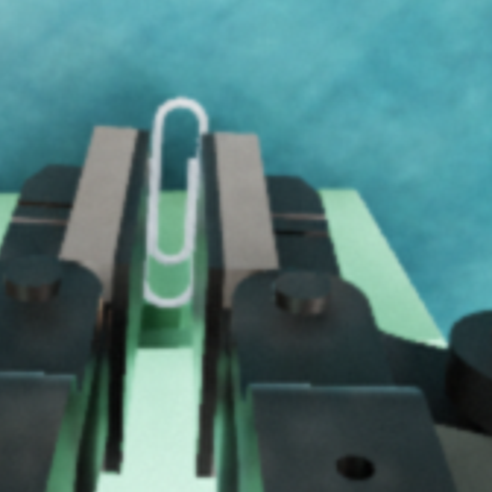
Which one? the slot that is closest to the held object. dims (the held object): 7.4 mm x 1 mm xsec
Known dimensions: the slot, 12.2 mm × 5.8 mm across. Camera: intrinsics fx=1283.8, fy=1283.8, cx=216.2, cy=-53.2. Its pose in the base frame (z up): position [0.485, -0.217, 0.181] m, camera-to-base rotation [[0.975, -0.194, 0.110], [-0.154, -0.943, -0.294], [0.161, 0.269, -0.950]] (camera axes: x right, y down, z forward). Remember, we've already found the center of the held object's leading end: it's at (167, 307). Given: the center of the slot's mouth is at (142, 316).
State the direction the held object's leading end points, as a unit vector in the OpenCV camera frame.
[-0.06, 0.96, 0.27]

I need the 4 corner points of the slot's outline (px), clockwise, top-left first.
(91, 305), (187, 302), (194, 328), (94, 331)

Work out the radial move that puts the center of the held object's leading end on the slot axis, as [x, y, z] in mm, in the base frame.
[-3.1, 0.7, 1.1]

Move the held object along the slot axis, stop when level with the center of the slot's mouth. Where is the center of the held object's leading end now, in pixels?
(167, 311)

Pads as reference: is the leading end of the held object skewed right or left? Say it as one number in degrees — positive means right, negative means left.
-0.1

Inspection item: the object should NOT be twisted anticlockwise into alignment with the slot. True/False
False

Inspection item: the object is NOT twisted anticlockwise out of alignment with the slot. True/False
True

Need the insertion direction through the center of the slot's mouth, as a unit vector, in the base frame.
[-0.22, -0.97, 0.00]

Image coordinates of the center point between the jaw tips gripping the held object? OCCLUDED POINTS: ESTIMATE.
(171, 231)

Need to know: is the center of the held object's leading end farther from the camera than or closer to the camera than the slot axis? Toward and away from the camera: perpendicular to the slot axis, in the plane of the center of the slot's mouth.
Farther

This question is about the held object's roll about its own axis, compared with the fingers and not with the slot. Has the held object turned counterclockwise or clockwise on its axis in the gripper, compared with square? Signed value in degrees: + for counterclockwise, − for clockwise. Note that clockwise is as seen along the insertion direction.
1.1

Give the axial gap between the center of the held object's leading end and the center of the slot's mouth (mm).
0.6 mm

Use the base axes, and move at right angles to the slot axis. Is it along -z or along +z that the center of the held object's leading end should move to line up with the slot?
+z

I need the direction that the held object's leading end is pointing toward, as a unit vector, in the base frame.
[-0.21, -0.98, -0.01]
